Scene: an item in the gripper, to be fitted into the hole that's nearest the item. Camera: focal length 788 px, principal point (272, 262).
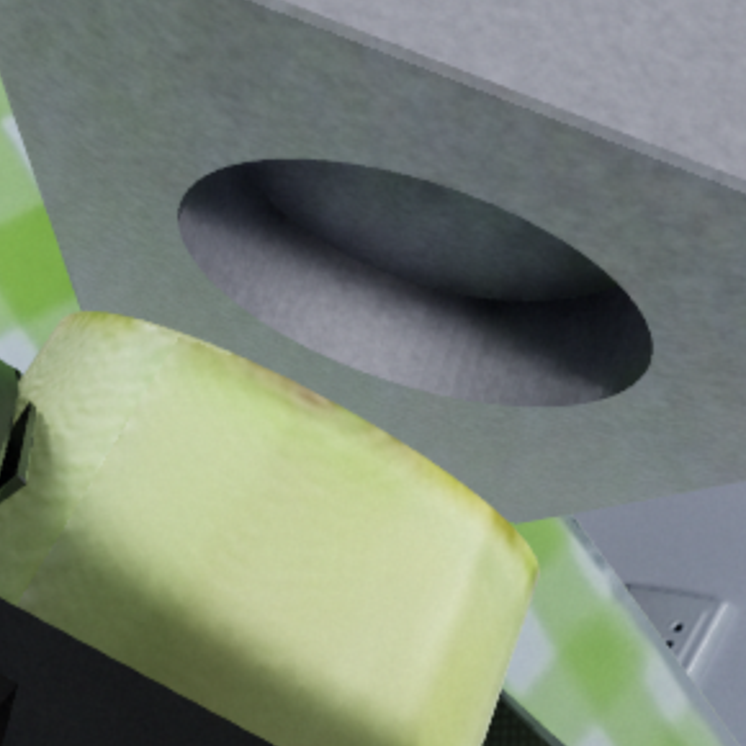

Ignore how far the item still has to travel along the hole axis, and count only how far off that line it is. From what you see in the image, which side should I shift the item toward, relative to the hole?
The right

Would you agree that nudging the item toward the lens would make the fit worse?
Yes

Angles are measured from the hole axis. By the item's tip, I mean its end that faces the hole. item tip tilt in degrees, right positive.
6.3

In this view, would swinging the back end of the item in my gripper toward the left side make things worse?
Yes

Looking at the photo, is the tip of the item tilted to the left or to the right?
To the right.
